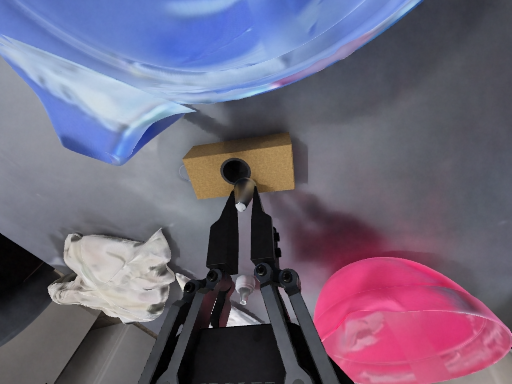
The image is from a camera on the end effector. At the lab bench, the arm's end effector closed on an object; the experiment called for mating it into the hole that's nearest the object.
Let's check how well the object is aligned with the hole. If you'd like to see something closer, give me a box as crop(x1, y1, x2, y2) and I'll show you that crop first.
crop(190, 130, 290, 230)
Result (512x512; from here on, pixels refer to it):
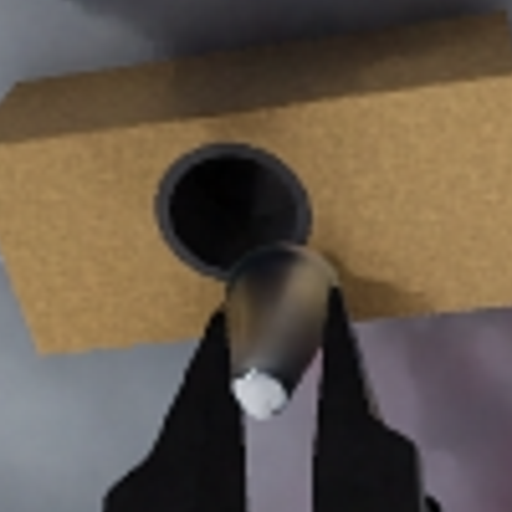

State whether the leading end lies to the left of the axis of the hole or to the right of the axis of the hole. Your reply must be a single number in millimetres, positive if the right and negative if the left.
10.4

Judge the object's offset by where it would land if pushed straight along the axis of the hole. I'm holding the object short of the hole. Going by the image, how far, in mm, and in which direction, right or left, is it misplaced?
10.4 mm, right

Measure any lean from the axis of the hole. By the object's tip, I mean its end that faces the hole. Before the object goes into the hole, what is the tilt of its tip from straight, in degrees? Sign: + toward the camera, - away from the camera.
-4.7°

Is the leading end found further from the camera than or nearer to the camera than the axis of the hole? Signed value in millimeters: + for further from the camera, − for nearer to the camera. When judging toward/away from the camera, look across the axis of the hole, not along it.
10.2

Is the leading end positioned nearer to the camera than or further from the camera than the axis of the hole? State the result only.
Further
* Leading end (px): (284, 295)
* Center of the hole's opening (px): (233, 215)
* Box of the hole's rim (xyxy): [169, 155, 297, 271]
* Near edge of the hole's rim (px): (246, 158)
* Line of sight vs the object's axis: 27.7 deg
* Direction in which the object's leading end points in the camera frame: [0.07, -0.47, 0.88]
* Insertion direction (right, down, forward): [0.06, -0.54, 0.84]
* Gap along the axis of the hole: 2.4 mm
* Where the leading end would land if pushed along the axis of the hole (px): (285, 287)
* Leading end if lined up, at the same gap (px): (231, 222)
